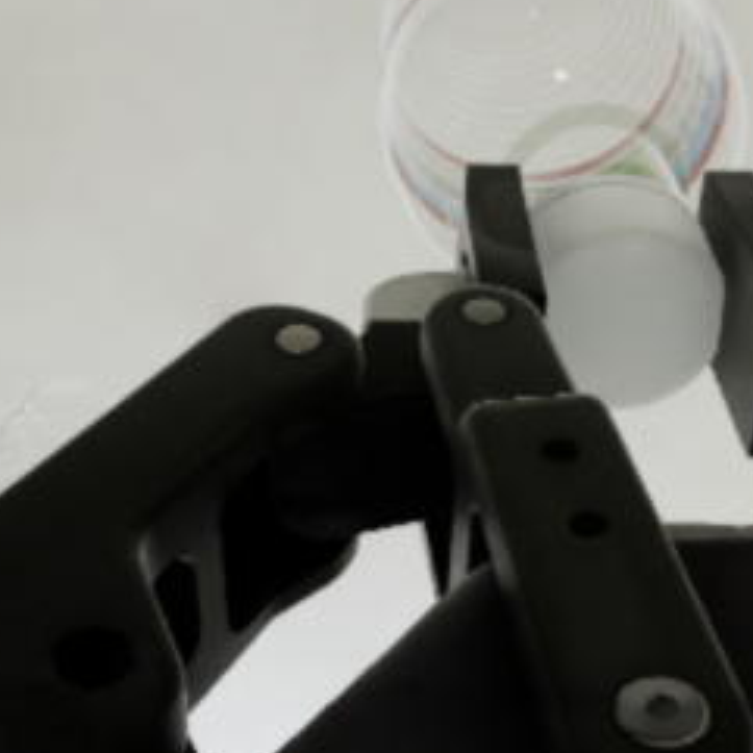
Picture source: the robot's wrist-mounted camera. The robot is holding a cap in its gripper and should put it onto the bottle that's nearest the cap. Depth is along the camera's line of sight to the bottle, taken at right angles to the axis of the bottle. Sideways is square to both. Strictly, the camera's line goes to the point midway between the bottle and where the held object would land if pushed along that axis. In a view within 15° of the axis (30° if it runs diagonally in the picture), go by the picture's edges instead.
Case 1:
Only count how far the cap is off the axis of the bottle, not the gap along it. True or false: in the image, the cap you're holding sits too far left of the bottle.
True

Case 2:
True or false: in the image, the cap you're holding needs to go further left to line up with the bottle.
False
